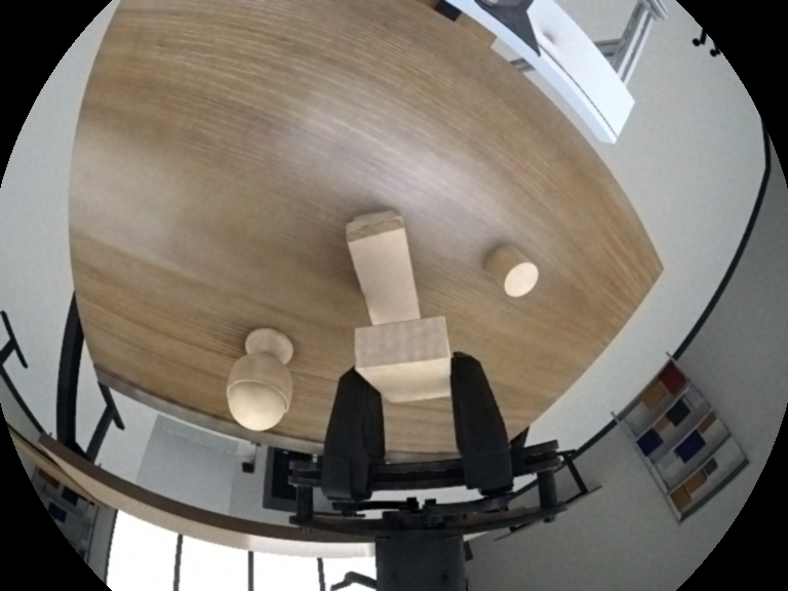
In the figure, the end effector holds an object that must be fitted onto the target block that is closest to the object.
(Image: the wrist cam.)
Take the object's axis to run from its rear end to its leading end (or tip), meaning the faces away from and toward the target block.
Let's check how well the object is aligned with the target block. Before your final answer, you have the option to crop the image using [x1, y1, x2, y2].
[240, 190, 510, 460]
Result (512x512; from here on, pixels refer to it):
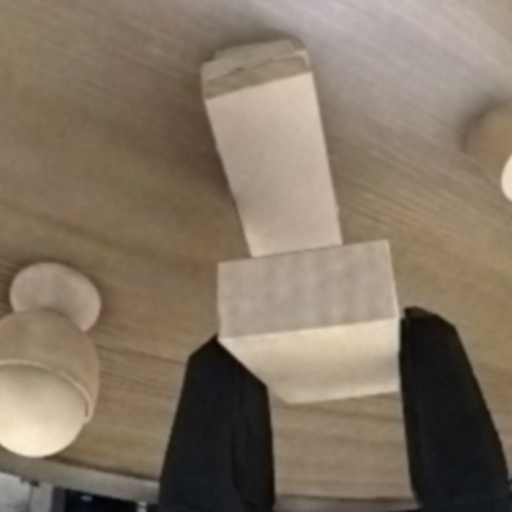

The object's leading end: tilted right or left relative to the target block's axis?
Right

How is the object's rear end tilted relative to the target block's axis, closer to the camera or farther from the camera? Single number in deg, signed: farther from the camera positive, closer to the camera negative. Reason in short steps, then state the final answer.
If it were straight, the object would be seen about 46° from end-on
It's seen about 70° from end-on
Its rear end leans 70 - 46 = 24° farther from the camera, so its leading end points closer to the camera
Answer: 24

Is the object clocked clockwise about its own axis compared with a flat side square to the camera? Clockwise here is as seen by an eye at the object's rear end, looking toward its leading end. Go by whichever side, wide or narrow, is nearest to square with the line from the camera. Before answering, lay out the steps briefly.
Across its leading end, its midline runs from (257,317) to (390,299)
Square to the camera, that would run from (256,314) to (390,302)
So it's rolled about 6° counterclockwise
Answer: No

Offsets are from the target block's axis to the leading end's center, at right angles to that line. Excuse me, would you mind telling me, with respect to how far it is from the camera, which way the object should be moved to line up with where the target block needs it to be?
Nearer the camera

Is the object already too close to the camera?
No

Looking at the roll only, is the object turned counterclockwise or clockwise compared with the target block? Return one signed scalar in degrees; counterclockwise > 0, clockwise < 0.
3

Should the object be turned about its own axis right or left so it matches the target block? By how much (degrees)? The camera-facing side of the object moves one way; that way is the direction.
Right, 3 degrees

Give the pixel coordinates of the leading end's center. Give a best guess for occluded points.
(323,309)

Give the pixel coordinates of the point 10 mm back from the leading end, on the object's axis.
(327,352)

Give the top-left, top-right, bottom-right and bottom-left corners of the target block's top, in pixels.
(202,99), (313,72), (343,245), (252,268)

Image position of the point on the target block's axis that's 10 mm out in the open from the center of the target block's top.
(285,198)

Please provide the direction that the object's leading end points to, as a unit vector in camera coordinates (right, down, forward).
[-0.06, -0.84, 0.53]

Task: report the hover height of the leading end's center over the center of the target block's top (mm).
48.9 mm

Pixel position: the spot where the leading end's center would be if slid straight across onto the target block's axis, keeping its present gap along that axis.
(312,295)

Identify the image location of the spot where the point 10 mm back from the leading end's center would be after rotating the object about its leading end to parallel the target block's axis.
(333,342)

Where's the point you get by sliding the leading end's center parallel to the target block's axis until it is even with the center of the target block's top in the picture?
(288,192)
